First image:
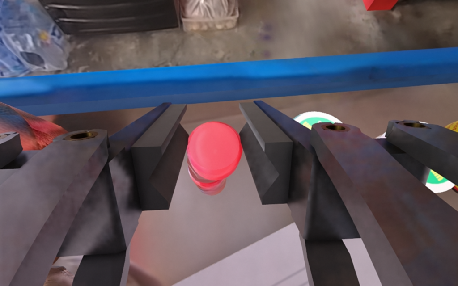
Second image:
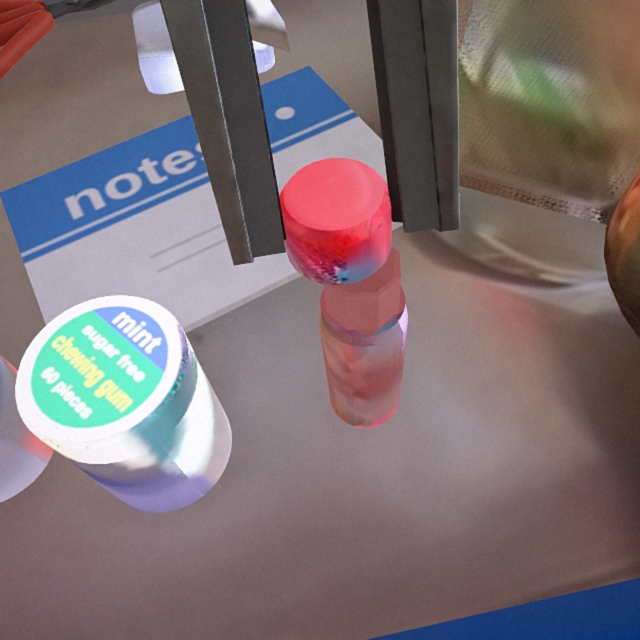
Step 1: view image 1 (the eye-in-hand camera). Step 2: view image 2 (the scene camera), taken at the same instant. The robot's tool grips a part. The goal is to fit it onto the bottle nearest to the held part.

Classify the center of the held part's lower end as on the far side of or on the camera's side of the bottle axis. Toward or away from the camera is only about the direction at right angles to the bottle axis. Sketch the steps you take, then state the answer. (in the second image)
The second image: leading end at (338, 243), bottle at (361, 265)
The first image: leading end at (214, 155), bottle at (205, 157)
Let g be the gap along the axis, d the offset away from the second image's camera, and s the offset to the right in the second image
s ≈ -6.0 mm
In the second image it looks 6.1 mm out along the axis: 0.62 g + 0.79 d + 0.02 s = 6.1
In the first image it looks -0.4 mm out along the axis: 0.27 g - 0.91 d + 0.31 s = -0.4
Solving: g = 8.8 mm, d = 1.0 mm
Answer: far side

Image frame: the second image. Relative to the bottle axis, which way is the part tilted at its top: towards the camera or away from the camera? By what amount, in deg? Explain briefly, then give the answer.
If it were straight, the part would be seen about 40° from end-on
It's seen about 41° from end-on
Its top leans 41 - 40 = 1° away from the camera, so its leading end points towards the camera
Answer: 1° away

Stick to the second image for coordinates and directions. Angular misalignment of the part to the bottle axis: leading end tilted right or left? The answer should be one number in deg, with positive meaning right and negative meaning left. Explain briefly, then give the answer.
Leading end at (338, 243)
20 mm back along its center line: (333, 190)
If it were straight, that would be at (334, 190)
The difference has a component of 1.5 px left
At about 4.06 px/mm, that's 1.5 / 4.06 = 0.4 mm
Its top leans asin(0.4 / 20) = 1° that way, so its leading end points right
Answer: 1
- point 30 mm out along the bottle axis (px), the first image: (201, 140)
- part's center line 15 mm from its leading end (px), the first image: (214, 147)
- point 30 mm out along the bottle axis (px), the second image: (359, 188)
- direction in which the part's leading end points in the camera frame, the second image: [0.09, 0.54, 0.83]
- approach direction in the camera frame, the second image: [0.08, 0.54, 0.84]
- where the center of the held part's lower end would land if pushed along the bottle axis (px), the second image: (340, 263)
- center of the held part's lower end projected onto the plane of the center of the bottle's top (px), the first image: (215, 159)
